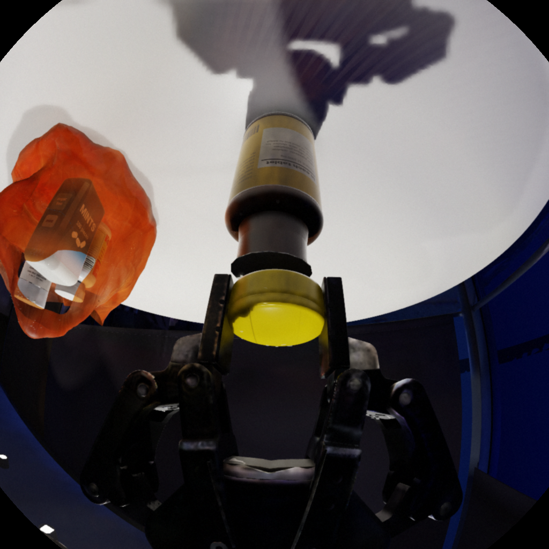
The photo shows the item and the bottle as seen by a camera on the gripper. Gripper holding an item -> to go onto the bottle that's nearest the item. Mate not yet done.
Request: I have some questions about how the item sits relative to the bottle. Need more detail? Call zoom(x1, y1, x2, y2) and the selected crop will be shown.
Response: zoom(200, 210, 390, 400)
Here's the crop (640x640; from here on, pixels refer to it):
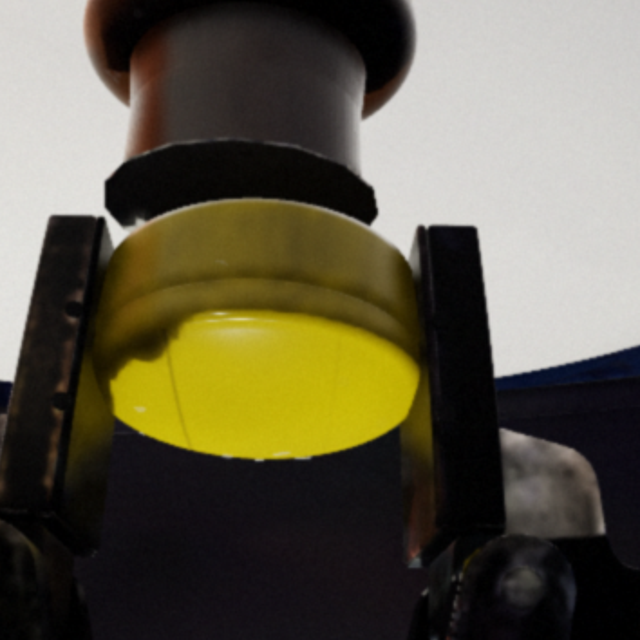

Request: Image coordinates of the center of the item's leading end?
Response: (259, 298)

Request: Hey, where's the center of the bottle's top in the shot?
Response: (240, 211)

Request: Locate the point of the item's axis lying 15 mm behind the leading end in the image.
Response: (254, 404)

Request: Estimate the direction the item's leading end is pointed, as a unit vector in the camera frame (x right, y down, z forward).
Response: [0.04, -0.78, 0.62]

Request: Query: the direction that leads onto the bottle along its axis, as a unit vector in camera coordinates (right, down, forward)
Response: [0.04, -0.90, 0.43]

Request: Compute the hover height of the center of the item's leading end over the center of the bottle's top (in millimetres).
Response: 12 mm

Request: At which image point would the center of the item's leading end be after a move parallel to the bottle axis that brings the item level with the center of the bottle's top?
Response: (262, 213)

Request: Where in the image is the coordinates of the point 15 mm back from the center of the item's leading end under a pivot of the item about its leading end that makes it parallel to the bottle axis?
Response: (255, 413)

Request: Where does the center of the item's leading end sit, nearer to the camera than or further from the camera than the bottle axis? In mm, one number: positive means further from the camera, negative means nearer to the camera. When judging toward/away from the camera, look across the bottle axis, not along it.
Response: 0

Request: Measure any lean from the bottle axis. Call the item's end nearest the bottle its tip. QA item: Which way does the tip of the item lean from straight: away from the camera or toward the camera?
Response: The tip leans 13° away from the camera.

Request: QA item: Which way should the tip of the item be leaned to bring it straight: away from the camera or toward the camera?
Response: The tip should be leaned 13° toward the camera.
